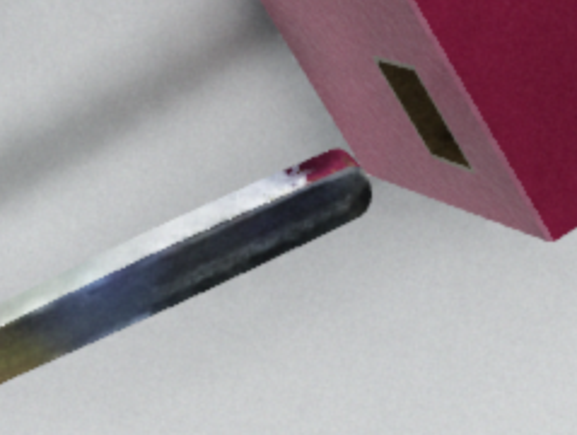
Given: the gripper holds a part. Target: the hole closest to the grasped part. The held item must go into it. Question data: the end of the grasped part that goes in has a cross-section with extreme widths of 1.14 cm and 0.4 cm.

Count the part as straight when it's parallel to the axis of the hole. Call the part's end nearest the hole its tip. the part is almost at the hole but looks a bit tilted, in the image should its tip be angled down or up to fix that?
its tip should be angled up.

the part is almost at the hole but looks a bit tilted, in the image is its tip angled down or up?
its tip is angled down.

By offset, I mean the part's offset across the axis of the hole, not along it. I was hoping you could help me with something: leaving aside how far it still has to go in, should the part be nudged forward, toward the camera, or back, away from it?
forward

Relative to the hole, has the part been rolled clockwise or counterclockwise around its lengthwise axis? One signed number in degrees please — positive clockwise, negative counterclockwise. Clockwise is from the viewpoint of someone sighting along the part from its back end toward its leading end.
+23

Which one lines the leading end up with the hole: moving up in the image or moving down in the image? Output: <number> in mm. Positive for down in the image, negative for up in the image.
-2.4

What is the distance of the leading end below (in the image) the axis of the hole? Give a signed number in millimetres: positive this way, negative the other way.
+2.4

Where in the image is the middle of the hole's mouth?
(422, 113)

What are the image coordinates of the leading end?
(362, 175)

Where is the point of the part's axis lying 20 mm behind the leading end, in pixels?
(221, 239)

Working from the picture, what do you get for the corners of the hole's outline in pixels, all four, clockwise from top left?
(375, 60), (412, 67), (472, 168), (432, 156)

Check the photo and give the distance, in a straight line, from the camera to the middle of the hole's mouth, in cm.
17.9 cm

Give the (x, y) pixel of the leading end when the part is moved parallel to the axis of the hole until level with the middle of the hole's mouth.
(424, 134)

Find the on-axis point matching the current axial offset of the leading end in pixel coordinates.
(358, 155)
